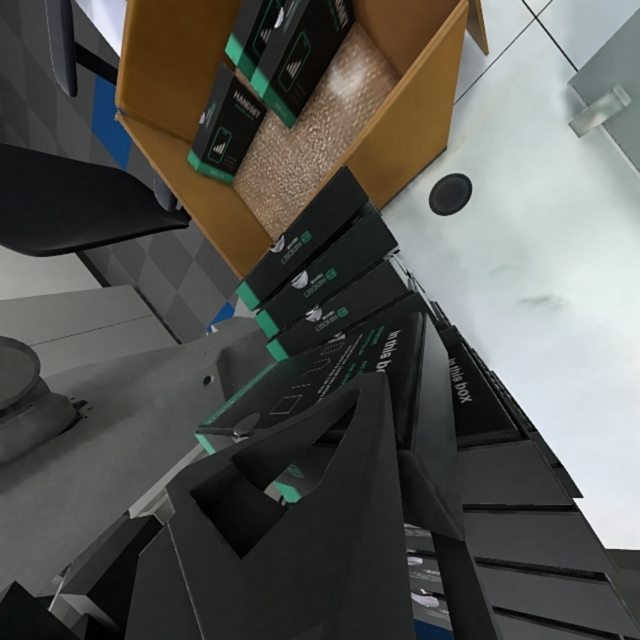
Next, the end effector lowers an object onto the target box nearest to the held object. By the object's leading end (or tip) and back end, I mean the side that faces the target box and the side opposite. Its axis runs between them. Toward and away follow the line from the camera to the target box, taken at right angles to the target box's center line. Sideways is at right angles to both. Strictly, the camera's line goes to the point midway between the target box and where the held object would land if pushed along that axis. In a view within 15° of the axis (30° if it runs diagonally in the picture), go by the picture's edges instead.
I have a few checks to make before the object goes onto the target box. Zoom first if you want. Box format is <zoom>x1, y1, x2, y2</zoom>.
<zoom>210, 180, 540, 510</zoom>
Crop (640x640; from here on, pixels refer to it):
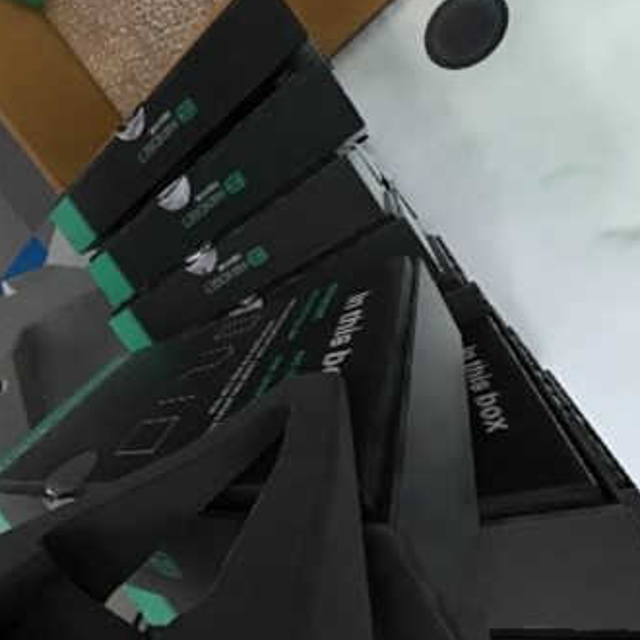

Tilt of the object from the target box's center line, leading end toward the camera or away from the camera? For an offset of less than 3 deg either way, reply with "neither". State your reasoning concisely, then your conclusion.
Leading end at (239, 347)
50 mm back along its center line: (191, 412)
If it were straight, that would be at (201, 405)
The difference has a component of 12.6 px away from the camera
At about 1.68 px/mm, that's 12.6 / 1.68 = 7.5 mm
Its back end leans asin(7.5 / 50) = 9° that way, so its leading end points toward the camera
Final answer: toward

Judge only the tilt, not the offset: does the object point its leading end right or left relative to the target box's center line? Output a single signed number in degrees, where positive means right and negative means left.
2

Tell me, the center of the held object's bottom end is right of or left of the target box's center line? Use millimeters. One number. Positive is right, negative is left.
-5.8

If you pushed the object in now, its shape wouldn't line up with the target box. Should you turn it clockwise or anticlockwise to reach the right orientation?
Turn it anticlockwise.

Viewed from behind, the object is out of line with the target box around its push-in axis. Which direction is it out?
Clockwise
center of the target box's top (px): (262, 329)
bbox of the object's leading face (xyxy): [122, 256, 451, 399]
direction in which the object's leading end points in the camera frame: [0.47, -0.41, 0.78]
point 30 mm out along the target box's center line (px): (248, 353)
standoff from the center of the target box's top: 33.0 mm
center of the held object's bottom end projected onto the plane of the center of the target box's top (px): (256, 321)
